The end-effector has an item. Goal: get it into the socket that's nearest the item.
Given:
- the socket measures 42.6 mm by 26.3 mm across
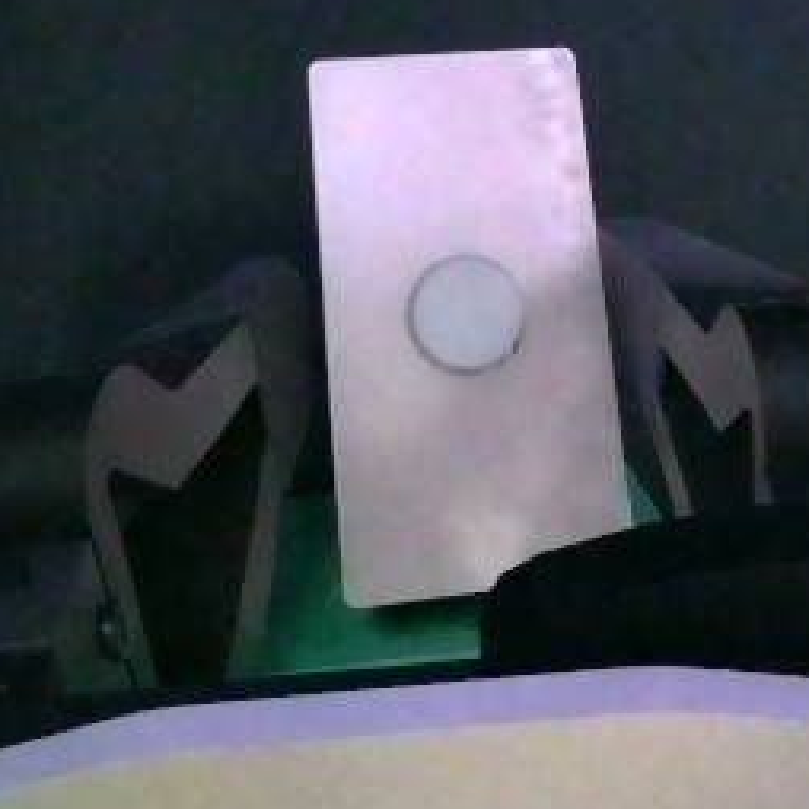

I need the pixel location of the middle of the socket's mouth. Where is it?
(478,595)
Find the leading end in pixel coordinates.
(481,586)
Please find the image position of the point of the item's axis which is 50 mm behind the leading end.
(452,219)
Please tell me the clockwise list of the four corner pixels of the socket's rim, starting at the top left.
(328,581), (618,550), (648,611), (315,648)
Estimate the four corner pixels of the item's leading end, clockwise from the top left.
(344,590), (602,564), (632,581), (343,610)
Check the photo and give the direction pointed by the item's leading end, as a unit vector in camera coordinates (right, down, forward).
[0.08, 0.99, -0.13]
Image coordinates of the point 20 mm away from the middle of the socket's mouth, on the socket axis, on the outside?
(464,452)
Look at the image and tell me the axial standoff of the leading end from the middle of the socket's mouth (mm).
2.3 mm
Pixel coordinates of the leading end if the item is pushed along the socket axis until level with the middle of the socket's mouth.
(483,602)
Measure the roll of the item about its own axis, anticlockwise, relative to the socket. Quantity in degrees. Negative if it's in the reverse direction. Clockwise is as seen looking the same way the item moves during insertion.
+3.7
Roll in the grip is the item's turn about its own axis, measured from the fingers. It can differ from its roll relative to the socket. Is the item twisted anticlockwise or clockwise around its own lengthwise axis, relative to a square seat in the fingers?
Anticlockwise
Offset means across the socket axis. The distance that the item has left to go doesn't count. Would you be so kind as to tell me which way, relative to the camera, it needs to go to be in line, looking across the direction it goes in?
Away from the camera
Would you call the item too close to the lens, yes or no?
Yes
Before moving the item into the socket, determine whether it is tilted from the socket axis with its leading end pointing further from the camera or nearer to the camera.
Nearer
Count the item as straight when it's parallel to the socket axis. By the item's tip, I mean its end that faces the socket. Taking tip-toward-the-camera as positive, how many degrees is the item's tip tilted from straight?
11.7 degrees
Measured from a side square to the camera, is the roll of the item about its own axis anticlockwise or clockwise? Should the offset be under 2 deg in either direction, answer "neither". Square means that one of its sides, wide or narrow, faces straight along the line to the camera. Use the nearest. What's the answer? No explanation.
Anticlockwise
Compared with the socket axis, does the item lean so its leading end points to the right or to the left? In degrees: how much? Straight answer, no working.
Left, 0.9 deg
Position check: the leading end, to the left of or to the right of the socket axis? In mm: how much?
Right, 0.6 mm
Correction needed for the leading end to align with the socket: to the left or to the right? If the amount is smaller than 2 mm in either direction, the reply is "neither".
neither
